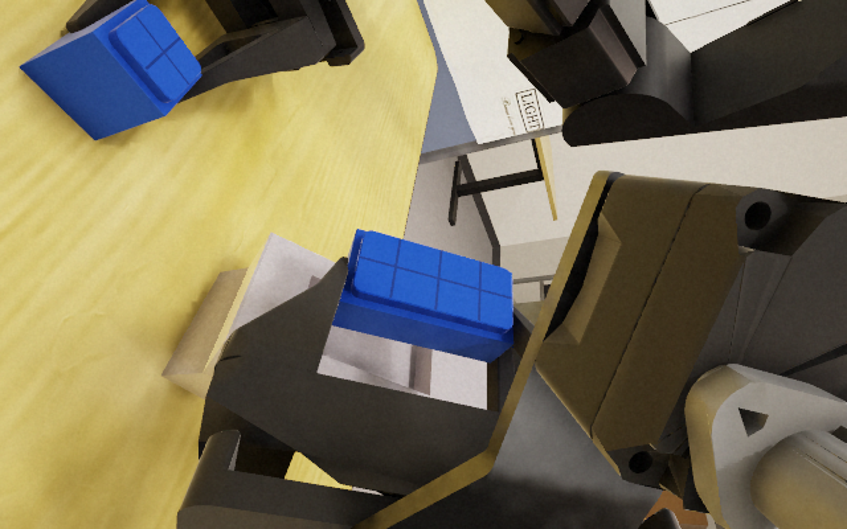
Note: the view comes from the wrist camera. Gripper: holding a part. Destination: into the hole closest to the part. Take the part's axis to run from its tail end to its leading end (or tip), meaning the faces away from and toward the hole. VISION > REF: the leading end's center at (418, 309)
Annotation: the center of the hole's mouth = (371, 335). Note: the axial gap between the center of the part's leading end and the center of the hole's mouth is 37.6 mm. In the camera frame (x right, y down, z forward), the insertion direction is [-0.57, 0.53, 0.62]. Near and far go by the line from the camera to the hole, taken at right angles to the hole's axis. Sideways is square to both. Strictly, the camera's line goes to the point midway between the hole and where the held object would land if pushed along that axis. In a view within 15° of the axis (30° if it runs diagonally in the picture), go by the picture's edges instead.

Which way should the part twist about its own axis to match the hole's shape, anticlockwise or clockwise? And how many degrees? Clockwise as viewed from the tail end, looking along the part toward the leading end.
clockwise, 1°

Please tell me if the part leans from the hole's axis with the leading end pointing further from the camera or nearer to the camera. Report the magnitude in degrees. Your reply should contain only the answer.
further, 15°

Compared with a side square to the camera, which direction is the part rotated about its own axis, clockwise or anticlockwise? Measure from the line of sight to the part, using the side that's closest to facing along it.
anticlockwise

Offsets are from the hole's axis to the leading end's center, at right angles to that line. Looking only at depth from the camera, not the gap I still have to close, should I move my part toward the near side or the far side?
Toward the far side.

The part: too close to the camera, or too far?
Too close
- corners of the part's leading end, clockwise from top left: (347, 256), (491, 295), (491, 363), (330, 325)
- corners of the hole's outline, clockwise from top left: (311, 274), (433, 330), (430, 395), (291, 342)
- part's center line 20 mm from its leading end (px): (434, 284)
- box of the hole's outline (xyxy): [291, 274, 433, 395]
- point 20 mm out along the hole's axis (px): (394, 315)
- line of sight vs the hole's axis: 41°
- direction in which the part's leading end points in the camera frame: [-0.32, 0.53, 0.78]
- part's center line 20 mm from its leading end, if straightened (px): (448, 283)
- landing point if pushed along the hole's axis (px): (370, 348)
